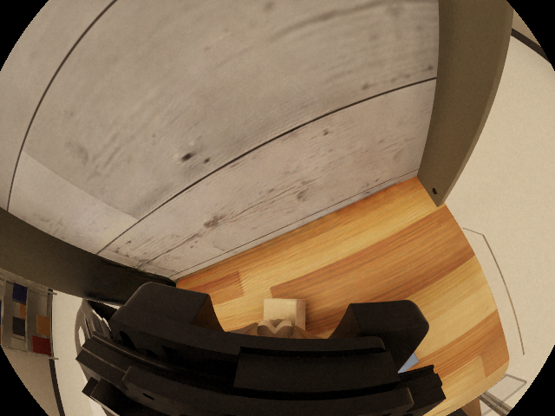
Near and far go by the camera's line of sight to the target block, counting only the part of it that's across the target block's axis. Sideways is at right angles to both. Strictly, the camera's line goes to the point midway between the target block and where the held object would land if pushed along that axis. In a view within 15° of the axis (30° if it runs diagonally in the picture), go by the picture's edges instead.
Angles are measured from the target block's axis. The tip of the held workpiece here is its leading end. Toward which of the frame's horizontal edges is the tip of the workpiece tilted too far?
Toward the top edge
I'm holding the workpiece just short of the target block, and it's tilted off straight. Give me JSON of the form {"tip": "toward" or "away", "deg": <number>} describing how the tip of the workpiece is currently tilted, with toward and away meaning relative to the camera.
{"tip": "away", "deg": 20}
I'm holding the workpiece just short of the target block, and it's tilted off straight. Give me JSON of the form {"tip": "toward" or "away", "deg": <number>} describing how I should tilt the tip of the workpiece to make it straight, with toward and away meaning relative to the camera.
{"tip": "toward", "deg": 20}
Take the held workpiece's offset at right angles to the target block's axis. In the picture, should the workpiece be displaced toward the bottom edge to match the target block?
No
